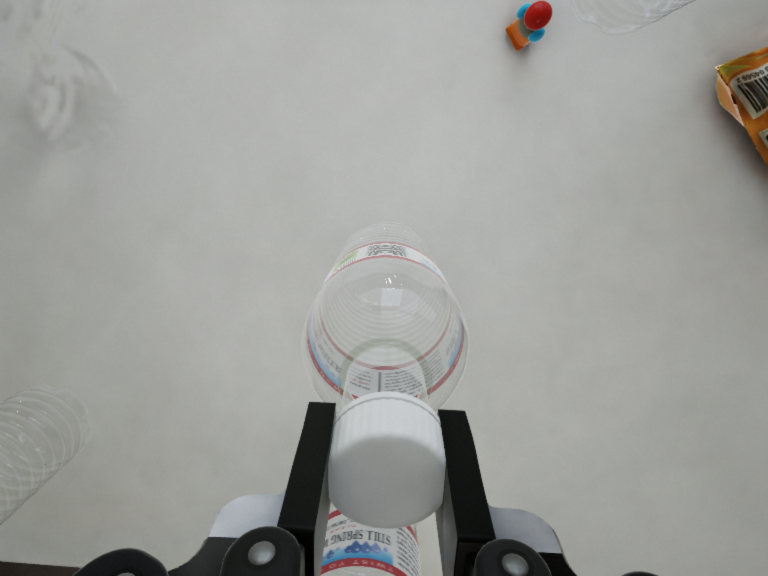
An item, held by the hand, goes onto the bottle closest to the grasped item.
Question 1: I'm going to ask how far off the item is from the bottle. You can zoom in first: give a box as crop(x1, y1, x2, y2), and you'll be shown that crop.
crop(290, 290, 570, 570)
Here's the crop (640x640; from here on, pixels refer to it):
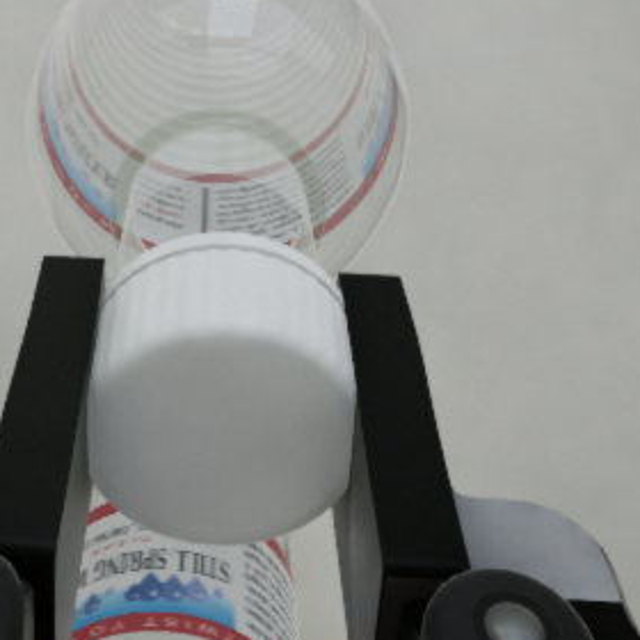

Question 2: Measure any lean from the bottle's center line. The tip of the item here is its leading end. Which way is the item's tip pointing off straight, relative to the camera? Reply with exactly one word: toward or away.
toward

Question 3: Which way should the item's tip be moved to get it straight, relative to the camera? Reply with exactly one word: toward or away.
away

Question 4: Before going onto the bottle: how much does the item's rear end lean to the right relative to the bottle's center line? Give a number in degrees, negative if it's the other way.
0

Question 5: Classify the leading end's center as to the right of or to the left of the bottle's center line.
right

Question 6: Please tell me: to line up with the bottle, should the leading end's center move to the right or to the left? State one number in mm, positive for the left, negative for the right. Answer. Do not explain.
0.7
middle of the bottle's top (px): (217, 213)
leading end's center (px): (222, 342)
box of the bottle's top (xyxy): [109, 111, 325, 309]
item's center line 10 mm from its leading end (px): (221, 409)
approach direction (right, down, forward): [0.01, -0.26, 0.97]
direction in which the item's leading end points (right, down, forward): [0.01, -0.35, 0.94]
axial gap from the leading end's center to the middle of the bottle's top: 29.8 mm
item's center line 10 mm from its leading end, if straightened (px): (222, 401)
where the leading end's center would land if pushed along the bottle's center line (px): (222, 214)
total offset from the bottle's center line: 0.7 mm
